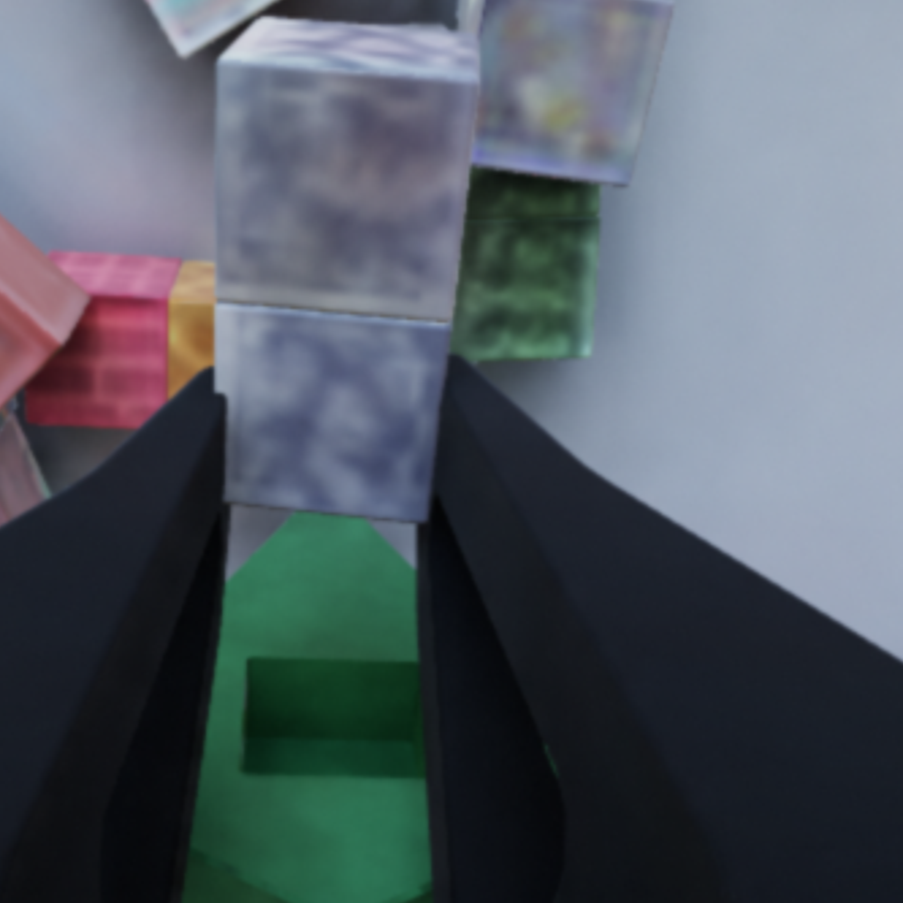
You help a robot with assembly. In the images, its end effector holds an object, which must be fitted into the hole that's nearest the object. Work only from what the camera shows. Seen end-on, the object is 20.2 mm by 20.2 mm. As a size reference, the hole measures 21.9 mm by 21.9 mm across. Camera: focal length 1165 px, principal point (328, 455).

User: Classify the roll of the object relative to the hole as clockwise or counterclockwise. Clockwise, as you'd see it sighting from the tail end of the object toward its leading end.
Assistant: Clockwise

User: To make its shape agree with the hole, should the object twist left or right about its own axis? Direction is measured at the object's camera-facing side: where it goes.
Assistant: Right

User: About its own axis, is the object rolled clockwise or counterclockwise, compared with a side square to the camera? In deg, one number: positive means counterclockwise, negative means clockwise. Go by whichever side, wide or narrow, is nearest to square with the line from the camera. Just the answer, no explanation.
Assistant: -4.2

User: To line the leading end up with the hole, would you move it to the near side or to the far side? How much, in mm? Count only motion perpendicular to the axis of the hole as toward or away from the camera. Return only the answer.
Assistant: Far side, 6 mm

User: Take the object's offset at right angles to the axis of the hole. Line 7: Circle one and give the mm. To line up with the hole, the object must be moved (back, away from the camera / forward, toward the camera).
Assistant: Back, away from the camera, 6 mm

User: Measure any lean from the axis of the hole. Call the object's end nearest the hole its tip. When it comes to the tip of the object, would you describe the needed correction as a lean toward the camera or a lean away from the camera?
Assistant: Toward

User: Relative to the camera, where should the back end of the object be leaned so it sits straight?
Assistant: Away from the camera

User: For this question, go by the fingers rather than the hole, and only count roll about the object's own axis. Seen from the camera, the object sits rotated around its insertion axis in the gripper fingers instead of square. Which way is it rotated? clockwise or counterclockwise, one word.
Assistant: clockwise

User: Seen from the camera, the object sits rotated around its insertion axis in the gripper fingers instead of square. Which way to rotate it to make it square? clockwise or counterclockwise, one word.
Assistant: counterclockwise

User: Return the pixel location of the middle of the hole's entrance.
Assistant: (336, 713)

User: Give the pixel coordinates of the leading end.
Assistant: (331, 463)

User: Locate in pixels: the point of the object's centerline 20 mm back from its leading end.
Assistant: (343, 273)

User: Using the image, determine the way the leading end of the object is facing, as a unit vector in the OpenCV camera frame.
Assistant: [-0.05, 0.87, 0.49]

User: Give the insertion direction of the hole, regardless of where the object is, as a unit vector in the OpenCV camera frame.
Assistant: [-0.05, 0.91, 0.42]

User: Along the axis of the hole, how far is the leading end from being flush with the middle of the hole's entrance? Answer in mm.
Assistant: 35 mm

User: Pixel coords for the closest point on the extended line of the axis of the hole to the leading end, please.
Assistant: (354, 440)

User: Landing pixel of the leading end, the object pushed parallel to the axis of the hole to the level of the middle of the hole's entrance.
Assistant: (314, 744)

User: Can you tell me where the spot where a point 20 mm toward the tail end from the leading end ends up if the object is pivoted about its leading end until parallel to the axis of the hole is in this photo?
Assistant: (342, 268)

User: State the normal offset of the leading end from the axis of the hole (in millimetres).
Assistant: 6 mm
